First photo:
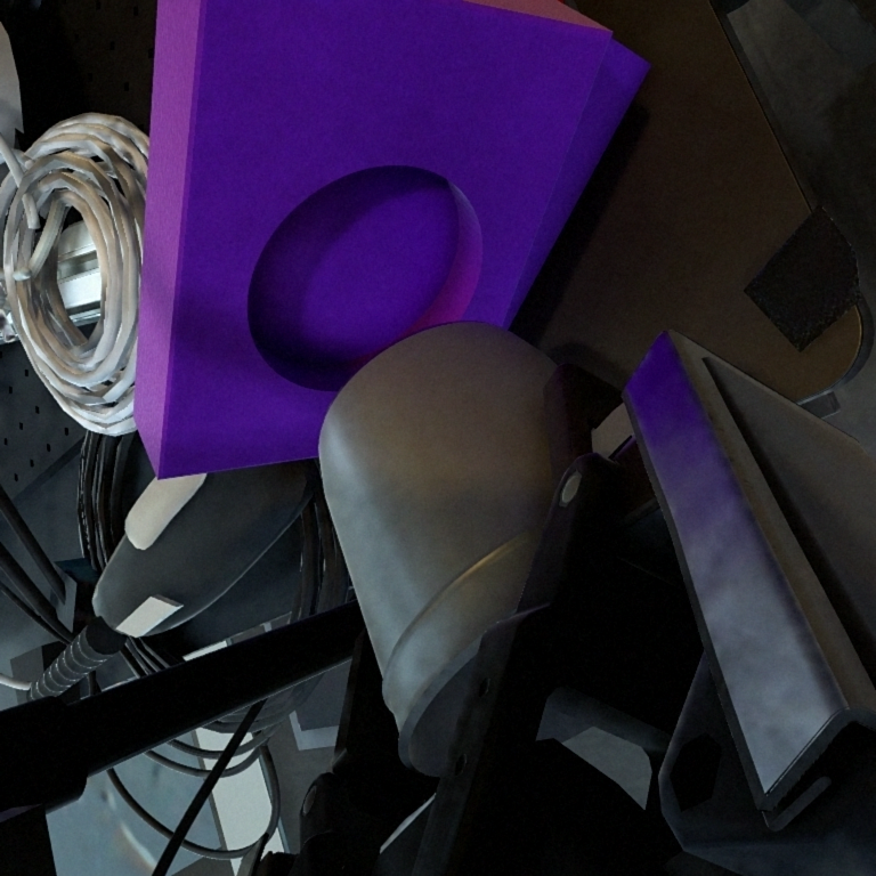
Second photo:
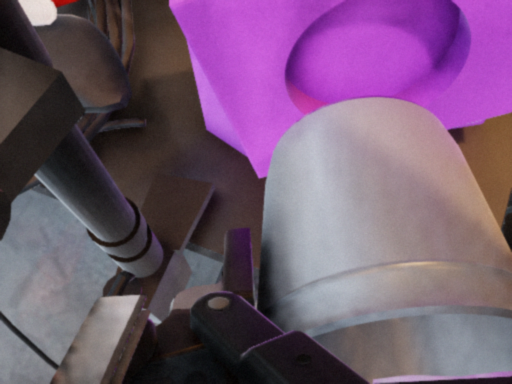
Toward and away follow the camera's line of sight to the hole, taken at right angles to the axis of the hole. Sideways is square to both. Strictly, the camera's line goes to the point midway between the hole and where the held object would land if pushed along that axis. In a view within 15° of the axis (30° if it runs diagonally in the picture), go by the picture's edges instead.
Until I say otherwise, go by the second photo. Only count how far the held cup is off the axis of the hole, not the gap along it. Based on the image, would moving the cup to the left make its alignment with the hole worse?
Yes

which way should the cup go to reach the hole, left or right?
right

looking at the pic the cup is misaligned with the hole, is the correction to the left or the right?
to the right

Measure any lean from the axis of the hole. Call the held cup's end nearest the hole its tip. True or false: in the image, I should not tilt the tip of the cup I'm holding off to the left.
False

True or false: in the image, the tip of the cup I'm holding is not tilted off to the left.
True

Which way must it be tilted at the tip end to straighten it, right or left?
left

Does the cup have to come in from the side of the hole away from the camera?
Yes

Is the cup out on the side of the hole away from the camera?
Yes

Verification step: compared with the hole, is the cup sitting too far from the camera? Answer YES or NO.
YES

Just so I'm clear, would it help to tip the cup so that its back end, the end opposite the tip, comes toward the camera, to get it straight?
No

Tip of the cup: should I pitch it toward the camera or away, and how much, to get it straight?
Toward, 2°

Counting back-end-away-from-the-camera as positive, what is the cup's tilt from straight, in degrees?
-2 degrees
